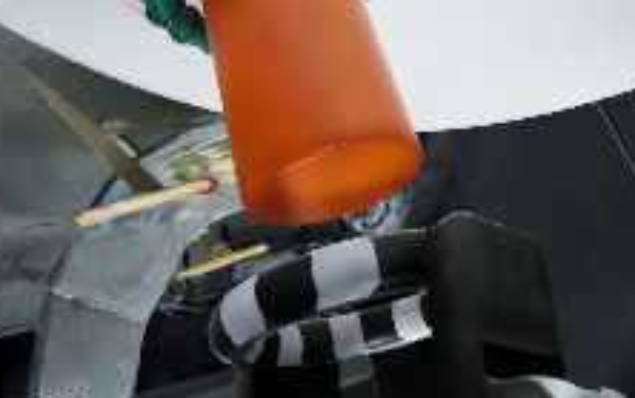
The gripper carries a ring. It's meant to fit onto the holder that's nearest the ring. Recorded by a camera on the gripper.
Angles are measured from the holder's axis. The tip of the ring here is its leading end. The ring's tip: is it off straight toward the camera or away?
Away, by 2°.
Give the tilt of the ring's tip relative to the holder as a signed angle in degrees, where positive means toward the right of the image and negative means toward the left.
+4°
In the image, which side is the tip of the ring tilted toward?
Right
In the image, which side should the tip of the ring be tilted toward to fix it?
Left
